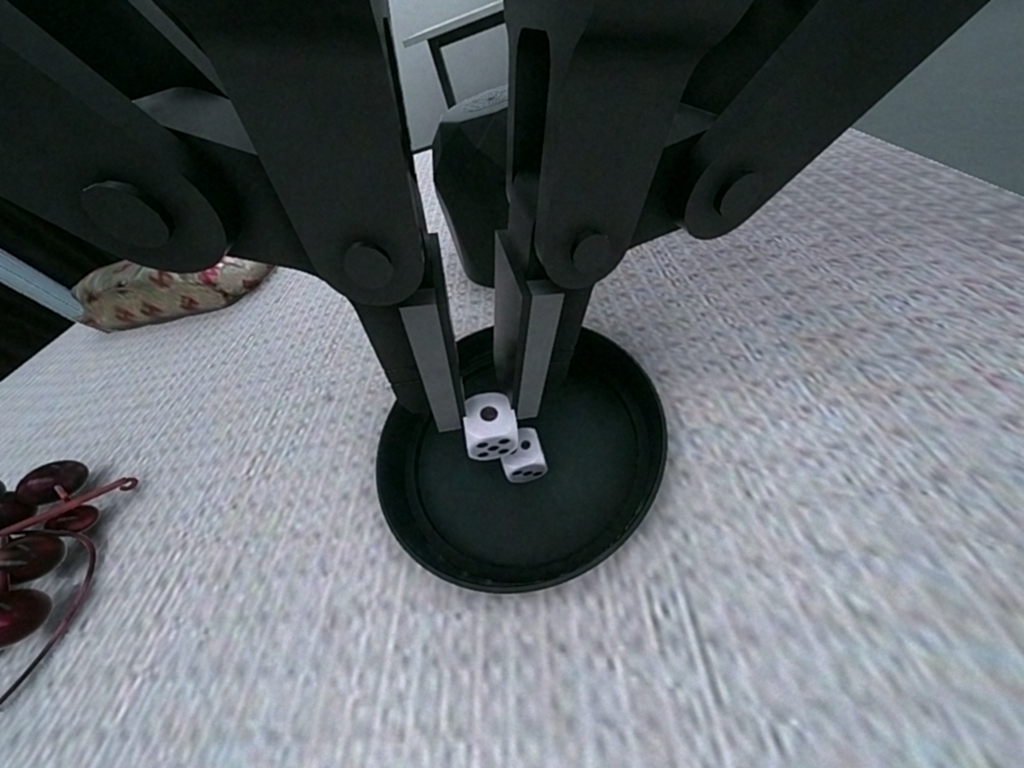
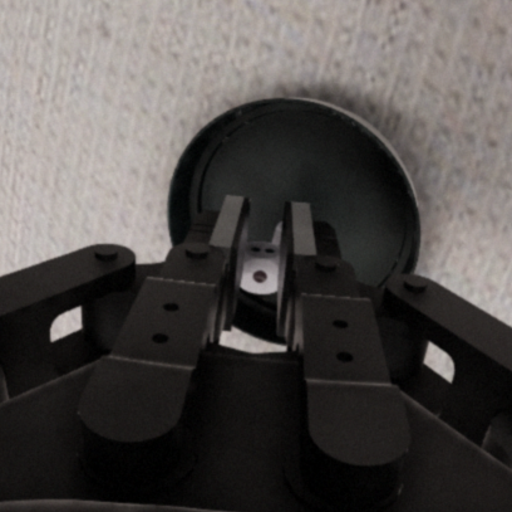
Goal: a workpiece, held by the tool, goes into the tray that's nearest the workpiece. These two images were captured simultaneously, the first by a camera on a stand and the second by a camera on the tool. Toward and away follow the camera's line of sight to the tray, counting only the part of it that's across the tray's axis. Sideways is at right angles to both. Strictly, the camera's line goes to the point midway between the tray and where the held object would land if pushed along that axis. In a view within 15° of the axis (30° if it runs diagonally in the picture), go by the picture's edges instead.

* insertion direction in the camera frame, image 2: [0.31, -0.20, 0.93]
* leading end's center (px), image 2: [261, 258]
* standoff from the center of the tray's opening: 6 mm
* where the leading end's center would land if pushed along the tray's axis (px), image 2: [267, 251]
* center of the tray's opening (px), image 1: [507, 418]
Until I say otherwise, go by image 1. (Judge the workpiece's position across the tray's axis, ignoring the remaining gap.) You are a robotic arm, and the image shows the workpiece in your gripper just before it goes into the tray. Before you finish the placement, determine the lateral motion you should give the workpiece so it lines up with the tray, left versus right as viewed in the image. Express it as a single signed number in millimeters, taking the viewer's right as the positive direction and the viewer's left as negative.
+7 mm
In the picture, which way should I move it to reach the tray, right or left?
right
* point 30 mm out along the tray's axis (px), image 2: [252, 271]
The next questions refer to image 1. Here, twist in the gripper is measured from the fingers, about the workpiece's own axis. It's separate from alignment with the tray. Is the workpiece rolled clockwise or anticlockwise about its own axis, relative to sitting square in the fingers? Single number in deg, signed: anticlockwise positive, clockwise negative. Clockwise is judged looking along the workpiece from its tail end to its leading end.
0
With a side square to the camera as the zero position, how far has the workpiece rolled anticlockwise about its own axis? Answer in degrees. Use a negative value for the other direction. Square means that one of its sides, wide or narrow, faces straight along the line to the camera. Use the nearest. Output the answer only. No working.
8
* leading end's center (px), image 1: [489, 437]
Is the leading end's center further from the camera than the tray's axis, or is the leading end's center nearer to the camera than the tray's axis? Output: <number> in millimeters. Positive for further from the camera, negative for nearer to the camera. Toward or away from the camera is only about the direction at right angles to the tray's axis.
-6
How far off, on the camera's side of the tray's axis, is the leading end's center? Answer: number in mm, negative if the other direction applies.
6
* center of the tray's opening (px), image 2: [285, 232]
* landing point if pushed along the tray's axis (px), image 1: [495, 447]
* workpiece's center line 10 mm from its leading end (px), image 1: [489, 417]
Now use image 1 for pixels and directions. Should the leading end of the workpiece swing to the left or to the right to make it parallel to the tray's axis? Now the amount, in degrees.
right, 15°
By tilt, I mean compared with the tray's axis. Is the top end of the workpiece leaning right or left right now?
Right
